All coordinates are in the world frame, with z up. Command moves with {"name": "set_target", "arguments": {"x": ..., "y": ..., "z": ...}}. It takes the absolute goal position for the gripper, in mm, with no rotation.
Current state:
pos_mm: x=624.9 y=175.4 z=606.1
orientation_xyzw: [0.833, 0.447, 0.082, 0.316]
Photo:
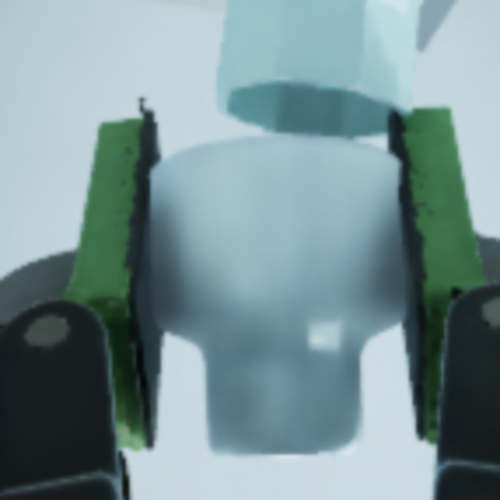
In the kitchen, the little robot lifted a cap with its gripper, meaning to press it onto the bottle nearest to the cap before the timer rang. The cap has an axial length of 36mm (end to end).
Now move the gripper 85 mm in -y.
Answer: {"name": "set_target", "arguments": {"x": 624.9, "y": 90.4, "z": 606.1}}
